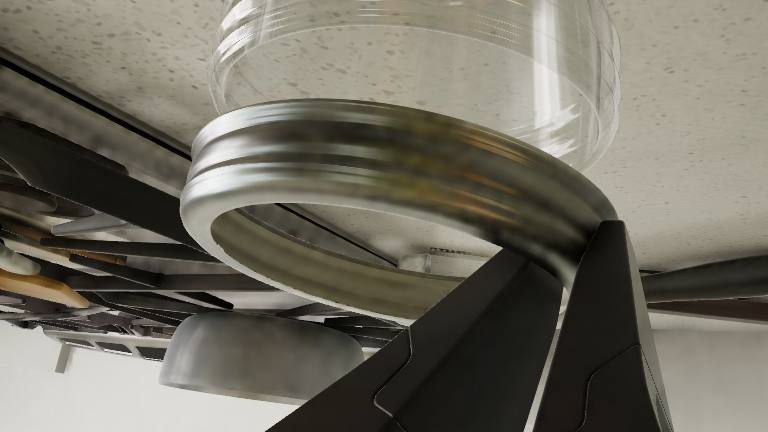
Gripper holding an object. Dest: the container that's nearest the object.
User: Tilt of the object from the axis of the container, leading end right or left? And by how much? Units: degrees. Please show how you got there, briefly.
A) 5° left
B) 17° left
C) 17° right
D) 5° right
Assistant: Leading end at (400,209)
10 mm back along its center line: (391,253)
If it were straight, that would be at (394,254)
The difference has a component of 3.7 px left
At about 4.77 px/mm, that's 3.7 / 4.77 = 0.8 mm
Its rear end leans asin(0.8 / 10) = 5° that way, so its leading end points right
Final answer: D
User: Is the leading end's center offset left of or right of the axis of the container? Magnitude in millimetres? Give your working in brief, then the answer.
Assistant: Leading end at (400,209), container at (406,135)
Gap along the axis ≈ 13.8 mm
Pushed straight on, it lands at (408,150)
Its miss has a component of 3.4 px right
Scale that way ≈ 4.65 px/mm
Offset = 3.4 / 4.65 = 0.7 mm
Final answer: 0.7 mm right
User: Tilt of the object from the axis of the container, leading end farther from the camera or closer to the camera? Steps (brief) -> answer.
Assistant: If it were straight, the object would be seen about 72° from end-on
It's seen about 69° from end-on
Its rear end leans 72 - 69 = 3° closer to the camera, so its leading end points farther from the camera
Final answer: farther
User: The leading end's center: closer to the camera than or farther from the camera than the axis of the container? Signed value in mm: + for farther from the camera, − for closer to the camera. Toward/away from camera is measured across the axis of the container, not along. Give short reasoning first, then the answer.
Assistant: Leading end at (400,209), container at (406,135)
Gap along the axis ≈ 13.8 mm
Pushed straight on, it lands at (408,150)
Its miss has a component of 15.5 px farther from the camera
Scale that way ≈ 1.91 px/mm
Offset = 15.5 / 1.91 = 8.1 mm
Final answer: 8.1
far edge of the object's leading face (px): (392,267)
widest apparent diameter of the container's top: 407 px
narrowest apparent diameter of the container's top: 178 px
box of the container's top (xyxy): [210, 18, 612, 203]
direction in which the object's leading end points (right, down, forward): [0.21, -0.92, 0.35]
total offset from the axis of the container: 8.2 mm
